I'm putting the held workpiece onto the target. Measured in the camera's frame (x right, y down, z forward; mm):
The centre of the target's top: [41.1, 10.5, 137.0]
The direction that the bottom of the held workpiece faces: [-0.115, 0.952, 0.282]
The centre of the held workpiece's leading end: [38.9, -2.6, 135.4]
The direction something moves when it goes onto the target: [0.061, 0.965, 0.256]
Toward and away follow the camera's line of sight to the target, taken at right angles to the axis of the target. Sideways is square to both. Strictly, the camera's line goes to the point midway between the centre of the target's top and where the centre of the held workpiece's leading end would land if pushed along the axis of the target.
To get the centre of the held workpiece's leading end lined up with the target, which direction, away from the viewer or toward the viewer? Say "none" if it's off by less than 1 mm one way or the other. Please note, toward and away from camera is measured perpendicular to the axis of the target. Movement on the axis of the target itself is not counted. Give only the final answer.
Toward
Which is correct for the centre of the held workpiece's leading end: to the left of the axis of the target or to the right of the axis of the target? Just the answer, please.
Left
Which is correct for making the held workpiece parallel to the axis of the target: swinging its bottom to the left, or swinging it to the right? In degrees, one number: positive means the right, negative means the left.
+10
